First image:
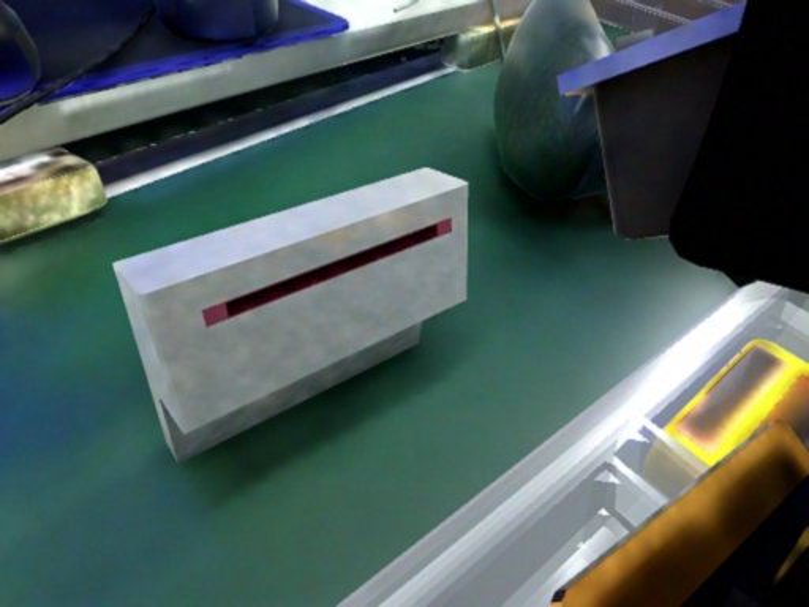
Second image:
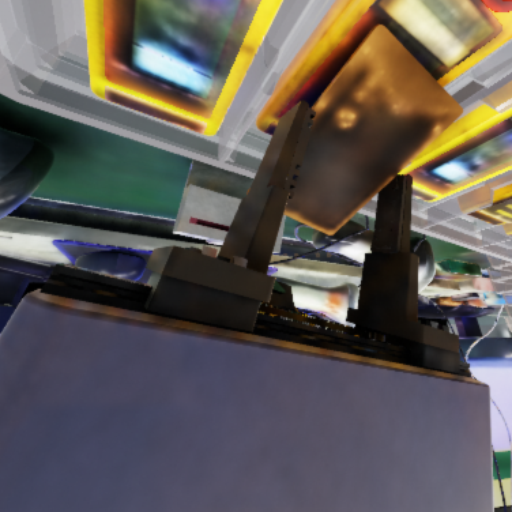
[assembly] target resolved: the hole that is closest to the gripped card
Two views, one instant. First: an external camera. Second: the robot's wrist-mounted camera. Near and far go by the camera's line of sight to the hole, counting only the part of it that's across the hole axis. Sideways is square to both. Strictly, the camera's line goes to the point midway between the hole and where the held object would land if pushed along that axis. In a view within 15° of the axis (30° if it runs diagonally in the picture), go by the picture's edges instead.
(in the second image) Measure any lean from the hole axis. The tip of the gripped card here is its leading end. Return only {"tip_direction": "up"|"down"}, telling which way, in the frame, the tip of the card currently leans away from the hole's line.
{"tip_direction": "down"}

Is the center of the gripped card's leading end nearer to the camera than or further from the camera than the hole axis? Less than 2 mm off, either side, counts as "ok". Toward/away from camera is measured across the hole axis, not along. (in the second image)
ok

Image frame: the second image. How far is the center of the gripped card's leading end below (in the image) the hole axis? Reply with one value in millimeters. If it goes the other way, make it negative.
-0.6

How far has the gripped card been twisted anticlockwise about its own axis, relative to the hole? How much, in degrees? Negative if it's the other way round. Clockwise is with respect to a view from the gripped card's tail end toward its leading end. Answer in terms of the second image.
-7

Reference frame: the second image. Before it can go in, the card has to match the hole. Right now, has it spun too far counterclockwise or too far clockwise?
clockwise

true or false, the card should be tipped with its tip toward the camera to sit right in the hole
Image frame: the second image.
false
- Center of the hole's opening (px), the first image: (343, 265)
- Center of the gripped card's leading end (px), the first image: (685, 490)
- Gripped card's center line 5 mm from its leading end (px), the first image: (708, 526)
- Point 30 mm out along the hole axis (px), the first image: (428, 320)
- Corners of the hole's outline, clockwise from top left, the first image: (225, 302), (437, 223), (437, 236), (228, 317)
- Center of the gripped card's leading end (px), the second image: (291, 216)
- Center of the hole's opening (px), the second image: (233, 230)
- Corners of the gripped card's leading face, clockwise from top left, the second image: (245, 194), (330, 233), (331, 236), (245, 196)
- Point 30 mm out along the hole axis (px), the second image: (249, 226)
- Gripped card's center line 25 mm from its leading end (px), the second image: (322, 183)
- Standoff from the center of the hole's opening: 82.5 mm
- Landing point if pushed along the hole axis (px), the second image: (234, 229)
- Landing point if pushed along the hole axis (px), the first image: (343, 269)
